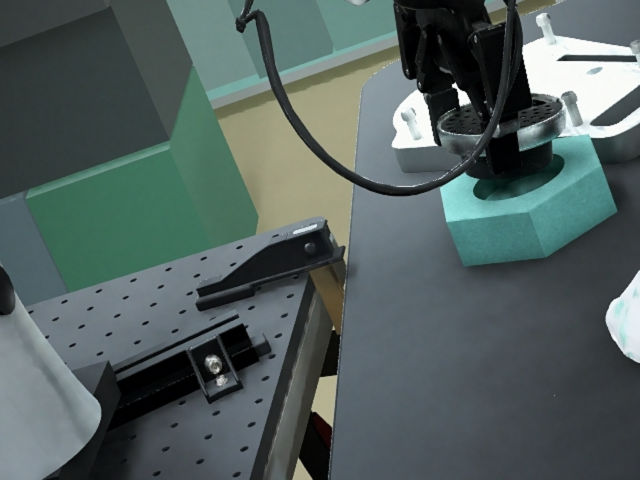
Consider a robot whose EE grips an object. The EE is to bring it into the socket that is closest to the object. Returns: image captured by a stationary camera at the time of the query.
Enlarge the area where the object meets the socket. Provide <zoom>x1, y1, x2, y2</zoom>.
<zoom>410, 60, 610, 260</zoom>
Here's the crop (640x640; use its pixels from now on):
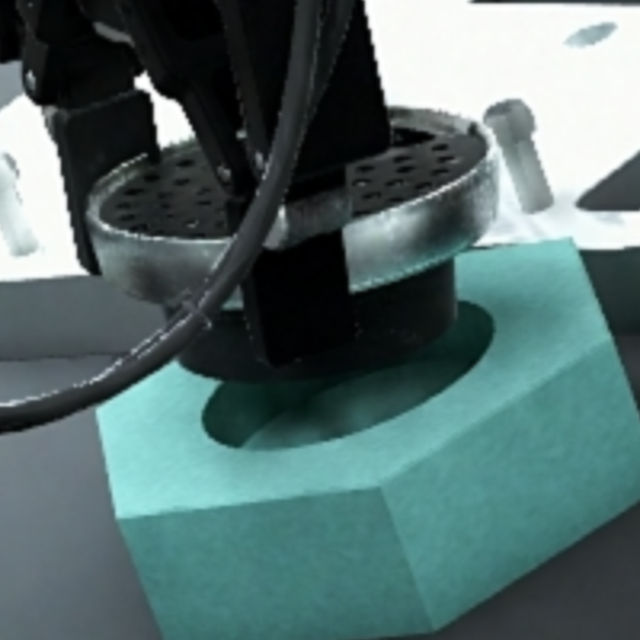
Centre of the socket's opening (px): (347, 373)
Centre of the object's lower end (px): (315, 334)
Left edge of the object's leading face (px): (173, 360)
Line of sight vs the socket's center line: 68°
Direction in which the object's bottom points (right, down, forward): [0.18, 0.93, 0.32]
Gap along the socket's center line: 8.4 mm
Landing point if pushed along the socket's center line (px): (328, 367)
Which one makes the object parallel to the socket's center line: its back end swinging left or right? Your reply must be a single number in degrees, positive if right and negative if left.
-11
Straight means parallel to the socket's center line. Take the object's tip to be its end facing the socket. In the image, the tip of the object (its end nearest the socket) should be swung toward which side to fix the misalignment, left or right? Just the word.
right
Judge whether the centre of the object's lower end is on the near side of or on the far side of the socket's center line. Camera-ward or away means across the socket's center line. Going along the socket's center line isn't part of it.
Far side
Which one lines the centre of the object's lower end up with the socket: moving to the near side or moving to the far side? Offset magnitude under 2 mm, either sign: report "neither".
Near side
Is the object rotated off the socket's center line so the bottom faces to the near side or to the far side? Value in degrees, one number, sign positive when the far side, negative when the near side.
-4
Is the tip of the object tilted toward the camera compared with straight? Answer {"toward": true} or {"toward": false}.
{"toward": true}
